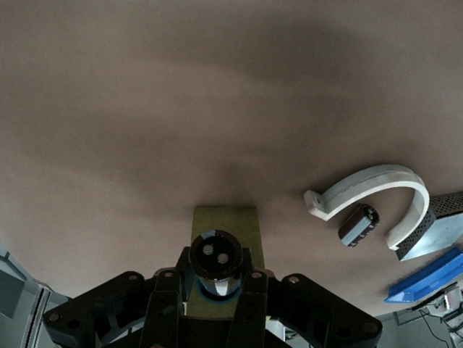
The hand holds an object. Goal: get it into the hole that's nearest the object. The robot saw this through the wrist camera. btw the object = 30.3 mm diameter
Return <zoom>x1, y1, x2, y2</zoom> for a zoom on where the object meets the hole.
<zoom>150, 220, 270, 340</zoom>
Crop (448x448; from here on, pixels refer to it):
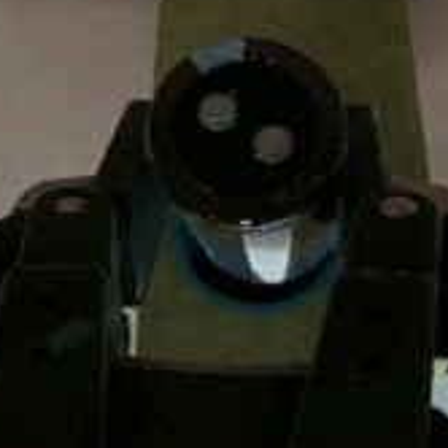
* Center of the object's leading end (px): (266, 214)
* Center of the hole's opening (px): (258, 232)
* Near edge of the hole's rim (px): (265, 304)
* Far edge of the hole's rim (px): (251, 165)
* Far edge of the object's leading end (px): (259, 148)
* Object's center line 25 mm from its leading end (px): (259, 185)
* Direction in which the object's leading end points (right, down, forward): [0.01, 0.62, 0.79]
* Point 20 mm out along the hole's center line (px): (254, 194)
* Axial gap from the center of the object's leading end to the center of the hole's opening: 3.1 mm
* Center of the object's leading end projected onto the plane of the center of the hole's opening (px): (267, 220)
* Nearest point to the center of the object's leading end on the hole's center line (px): (257, 226)

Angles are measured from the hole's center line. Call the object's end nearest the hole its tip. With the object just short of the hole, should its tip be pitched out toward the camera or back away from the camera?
Out toward the camera

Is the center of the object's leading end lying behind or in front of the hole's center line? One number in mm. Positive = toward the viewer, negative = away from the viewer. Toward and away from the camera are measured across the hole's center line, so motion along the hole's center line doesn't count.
-2.6

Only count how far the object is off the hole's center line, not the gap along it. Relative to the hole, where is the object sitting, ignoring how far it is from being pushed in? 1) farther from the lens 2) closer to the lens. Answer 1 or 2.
1

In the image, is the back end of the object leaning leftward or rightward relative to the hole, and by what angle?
Leftward, 2°

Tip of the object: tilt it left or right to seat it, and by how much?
Left by 2°
